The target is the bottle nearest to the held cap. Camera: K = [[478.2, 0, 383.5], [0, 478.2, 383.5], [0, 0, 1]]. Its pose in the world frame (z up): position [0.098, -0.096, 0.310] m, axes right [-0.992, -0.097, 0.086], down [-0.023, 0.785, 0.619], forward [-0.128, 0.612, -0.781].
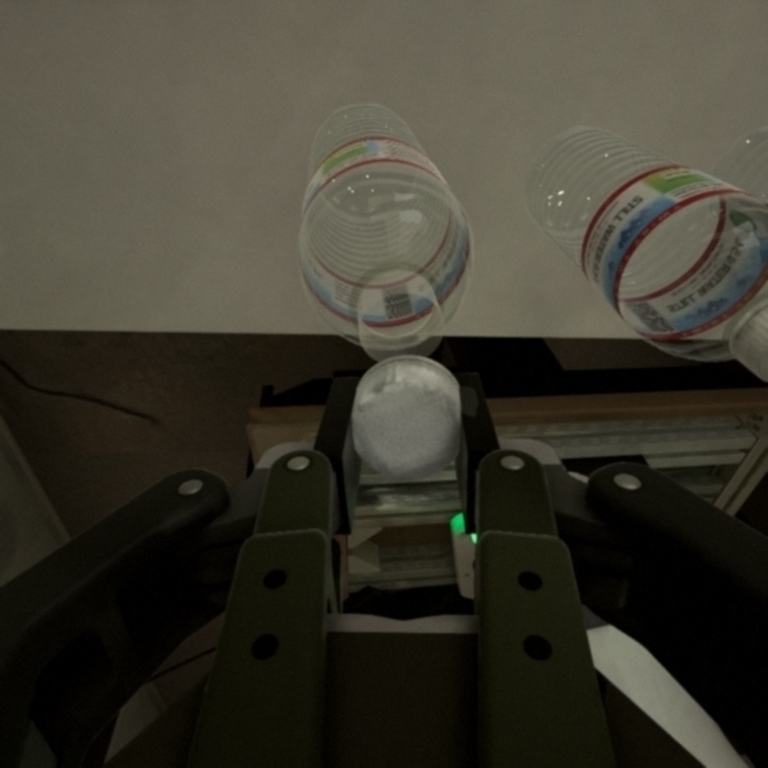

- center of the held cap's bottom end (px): (408, 404)
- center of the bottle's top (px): (396, 308)
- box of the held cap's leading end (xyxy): [355, 355, 462, 449]
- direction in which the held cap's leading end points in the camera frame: [0.07, -0.44, 0.89]
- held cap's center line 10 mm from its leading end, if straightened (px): (413, 431)
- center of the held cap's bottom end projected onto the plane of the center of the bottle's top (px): (394, 334)

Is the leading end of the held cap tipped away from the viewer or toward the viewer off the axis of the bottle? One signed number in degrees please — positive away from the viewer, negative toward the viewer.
+13.5

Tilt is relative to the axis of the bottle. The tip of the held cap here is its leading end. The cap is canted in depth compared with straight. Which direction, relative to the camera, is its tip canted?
Away from the camera

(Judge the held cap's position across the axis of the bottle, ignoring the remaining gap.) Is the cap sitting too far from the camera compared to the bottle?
Yes

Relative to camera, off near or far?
Far

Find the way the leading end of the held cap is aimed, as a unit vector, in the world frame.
[-0.17, 0.19, -0.97]

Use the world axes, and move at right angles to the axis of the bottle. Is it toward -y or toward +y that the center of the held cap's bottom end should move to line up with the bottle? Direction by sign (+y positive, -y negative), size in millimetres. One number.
-9

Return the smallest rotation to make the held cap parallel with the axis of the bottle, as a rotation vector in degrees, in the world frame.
[-11, -10, 0]

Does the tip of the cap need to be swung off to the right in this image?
No.
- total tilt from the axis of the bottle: 15.0°
